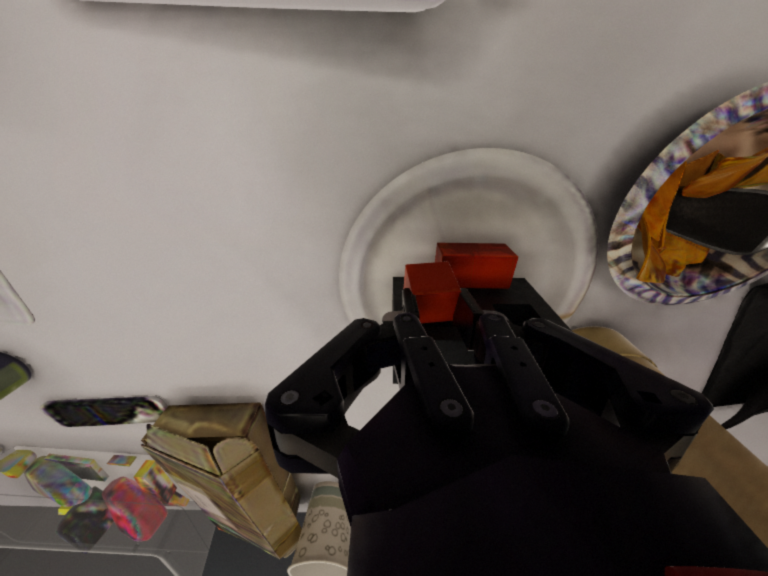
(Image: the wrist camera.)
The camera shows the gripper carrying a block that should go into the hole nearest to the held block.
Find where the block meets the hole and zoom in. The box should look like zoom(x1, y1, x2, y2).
zoom(360, 250, 490, 380)
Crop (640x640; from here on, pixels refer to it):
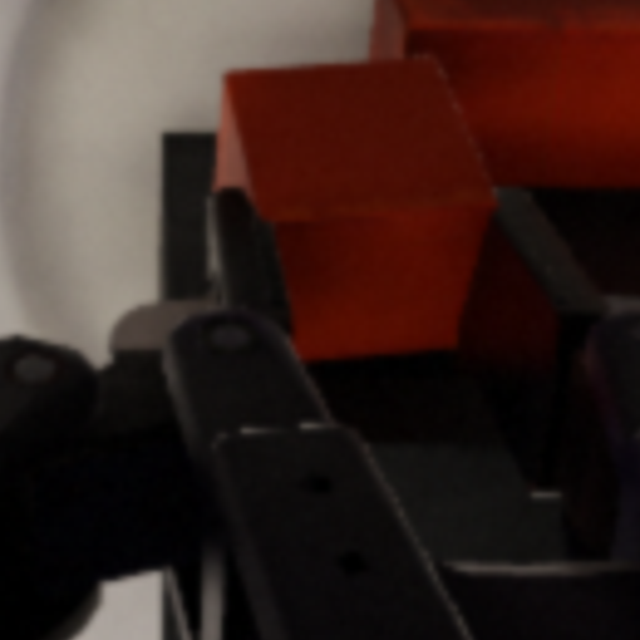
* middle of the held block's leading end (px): [328, 279]
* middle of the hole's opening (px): [377, 316]
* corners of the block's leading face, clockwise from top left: [210, 215], [403, 199], [457, 350], [245, 369]
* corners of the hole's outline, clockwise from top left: [269, 260], [458, 263], [499, 379], [285, 376]
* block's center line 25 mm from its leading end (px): [351, 153]
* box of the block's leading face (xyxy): [210, 199, 457, 369]
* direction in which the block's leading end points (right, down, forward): [0.00, 0.69, 0.72]
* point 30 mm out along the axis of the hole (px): [398, 139]
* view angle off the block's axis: 41 degrees
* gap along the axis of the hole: 11 mm
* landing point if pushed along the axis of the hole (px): [322, 344]
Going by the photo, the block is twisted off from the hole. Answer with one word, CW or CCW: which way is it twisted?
CCW
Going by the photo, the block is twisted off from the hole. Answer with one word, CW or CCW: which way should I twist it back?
CW
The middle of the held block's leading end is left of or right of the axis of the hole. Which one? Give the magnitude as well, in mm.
left, 7 mm
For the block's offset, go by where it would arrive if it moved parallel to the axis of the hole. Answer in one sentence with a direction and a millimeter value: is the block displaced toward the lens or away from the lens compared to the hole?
It is displaced 9 mm toward the lens.
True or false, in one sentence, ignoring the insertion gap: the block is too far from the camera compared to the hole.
False, it is not too far from the camera.
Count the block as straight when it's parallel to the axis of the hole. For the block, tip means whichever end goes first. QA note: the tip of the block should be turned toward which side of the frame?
Right
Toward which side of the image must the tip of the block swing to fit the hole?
Right
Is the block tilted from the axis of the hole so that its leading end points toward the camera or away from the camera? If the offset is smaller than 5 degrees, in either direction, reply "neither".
away
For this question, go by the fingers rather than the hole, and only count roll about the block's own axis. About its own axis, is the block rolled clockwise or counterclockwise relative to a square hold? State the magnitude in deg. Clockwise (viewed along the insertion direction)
counterclockwise, 7 degrees
